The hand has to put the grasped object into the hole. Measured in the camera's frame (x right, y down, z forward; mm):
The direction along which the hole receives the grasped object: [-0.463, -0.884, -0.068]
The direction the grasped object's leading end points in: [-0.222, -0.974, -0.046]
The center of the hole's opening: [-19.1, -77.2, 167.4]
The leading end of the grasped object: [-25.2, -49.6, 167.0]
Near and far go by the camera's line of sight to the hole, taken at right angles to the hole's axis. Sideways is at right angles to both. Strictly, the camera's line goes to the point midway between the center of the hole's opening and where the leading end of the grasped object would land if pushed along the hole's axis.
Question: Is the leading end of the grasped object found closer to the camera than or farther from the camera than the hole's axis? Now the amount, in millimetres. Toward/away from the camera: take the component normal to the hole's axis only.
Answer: 2.9 mm closer

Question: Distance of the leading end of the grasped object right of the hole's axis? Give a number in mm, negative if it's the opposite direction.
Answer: -18.1

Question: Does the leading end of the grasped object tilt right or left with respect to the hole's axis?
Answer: Right

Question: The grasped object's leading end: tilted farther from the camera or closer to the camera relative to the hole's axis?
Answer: Farther
